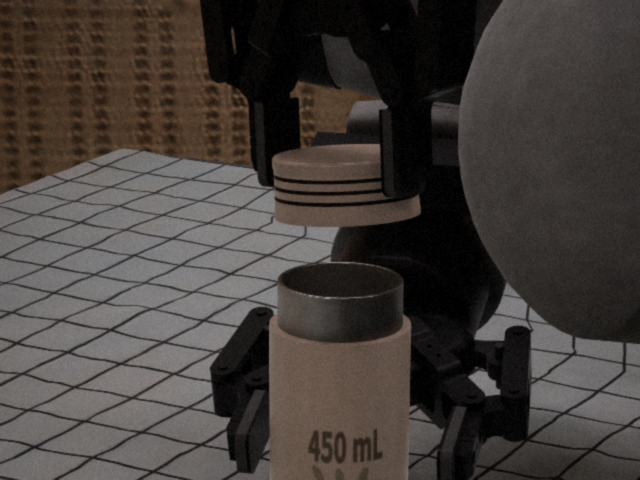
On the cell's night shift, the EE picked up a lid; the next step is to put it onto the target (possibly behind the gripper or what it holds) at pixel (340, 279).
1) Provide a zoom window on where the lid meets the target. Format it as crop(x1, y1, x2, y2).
crop(210, 120, 440, 350)
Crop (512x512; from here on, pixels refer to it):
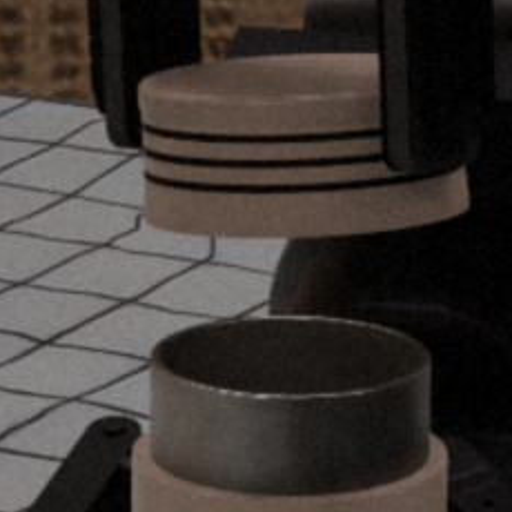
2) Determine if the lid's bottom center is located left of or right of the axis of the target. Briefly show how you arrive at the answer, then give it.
Bottom at (306, 211), target at (290, 354)
Gap along the axis ≈ 30.3 mm
Pushed straight on, it lands at (305, 361)
Its miss has a component of 14.7 px right
Scale that way ≈ 5.11 px/mm
Offset = 14.7 / 5.11 = 2.9 mm
=> Right
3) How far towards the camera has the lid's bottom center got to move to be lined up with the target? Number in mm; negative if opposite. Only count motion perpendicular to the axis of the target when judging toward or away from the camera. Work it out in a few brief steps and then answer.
Bottom at (306, 211), target at (290, 354)
Gap along the axis ≈ 30.3 mm
Pushed straight on, it lands at (305, 361)
Its miss has a component of 7.3 px towards the camera
Scale that way ≈ 1.5 px/mm
Offset = 7.3 / 1.5 = 4.9 mm
=> -4.9
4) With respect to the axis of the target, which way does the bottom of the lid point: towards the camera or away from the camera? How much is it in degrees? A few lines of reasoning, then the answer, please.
If it were straight, the lid would be seen about 74° from end-on
It's seen about 81° from end-on
Its top leans 81 - 74 = 7° away from the camera, so its bottom points towards the camera
=> 7 degrees towards
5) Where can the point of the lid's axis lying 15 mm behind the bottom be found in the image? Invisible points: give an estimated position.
(303, 135)
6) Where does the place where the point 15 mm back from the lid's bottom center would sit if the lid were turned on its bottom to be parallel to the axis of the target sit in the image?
(306, 136)
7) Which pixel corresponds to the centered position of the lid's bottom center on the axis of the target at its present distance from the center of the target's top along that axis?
(291, 205)
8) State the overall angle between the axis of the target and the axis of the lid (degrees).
7
